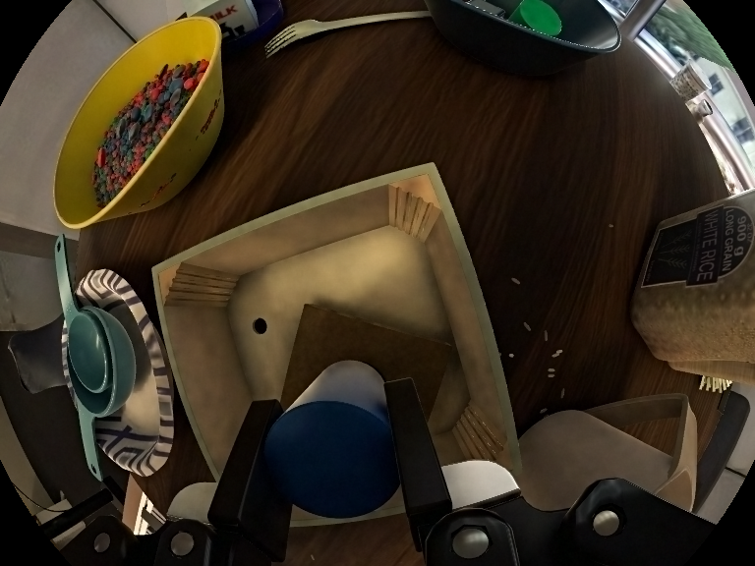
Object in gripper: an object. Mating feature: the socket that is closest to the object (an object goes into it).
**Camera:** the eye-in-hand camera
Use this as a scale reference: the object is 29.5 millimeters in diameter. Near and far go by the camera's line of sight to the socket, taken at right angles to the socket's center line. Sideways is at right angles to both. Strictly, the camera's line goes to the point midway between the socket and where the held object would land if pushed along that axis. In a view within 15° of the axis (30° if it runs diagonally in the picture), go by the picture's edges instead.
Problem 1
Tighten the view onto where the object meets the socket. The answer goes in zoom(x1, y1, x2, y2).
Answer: zoom(200, 240, 460, 500)
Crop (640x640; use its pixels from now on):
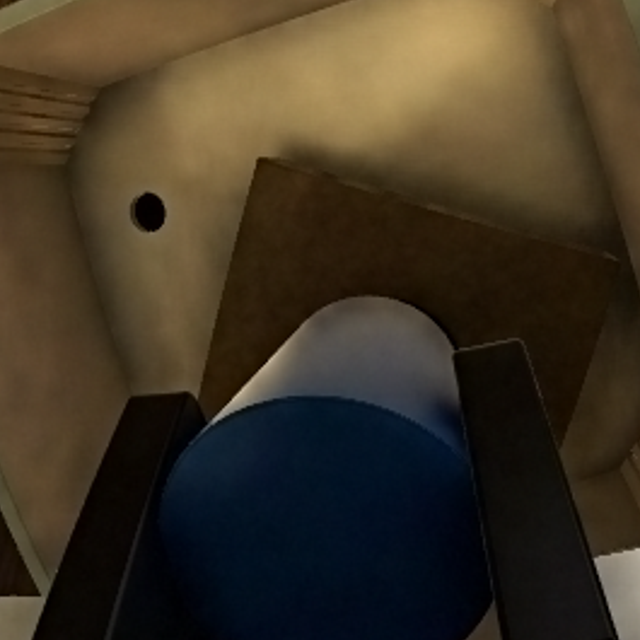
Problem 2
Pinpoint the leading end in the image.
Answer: [370, 383]
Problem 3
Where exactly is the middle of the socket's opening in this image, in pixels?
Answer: [382, 374]
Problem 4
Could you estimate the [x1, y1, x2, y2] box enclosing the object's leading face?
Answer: [282, 295, 460, 465]
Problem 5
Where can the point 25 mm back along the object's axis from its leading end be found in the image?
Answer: [358, 431]
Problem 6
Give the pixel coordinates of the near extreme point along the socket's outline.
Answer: [412, 303]
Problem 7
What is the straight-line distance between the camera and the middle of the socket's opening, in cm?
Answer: 14.4 cm
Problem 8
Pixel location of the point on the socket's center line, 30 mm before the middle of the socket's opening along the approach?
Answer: [360, 428]
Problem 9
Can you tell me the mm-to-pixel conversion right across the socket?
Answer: 5.0
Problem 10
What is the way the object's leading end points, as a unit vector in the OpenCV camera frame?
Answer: [-0.03, 0.13, 0.99]
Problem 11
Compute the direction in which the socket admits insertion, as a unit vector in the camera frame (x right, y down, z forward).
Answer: [0.04, 0.08, 1.00]
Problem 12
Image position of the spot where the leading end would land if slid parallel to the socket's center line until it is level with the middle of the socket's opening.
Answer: [387, 345]
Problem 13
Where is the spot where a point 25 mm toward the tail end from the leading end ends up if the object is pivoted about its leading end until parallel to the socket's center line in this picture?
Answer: [345, 440]
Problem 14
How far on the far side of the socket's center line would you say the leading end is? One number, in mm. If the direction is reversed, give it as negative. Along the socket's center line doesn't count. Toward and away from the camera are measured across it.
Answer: -6
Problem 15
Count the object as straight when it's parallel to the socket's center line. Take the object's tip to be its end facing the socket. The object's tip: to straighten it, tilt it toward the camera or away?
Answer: Toward, by 4°.
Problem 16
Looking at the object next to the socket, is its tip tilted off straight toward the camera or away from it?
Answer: Its tip is tilted off away from the camera.
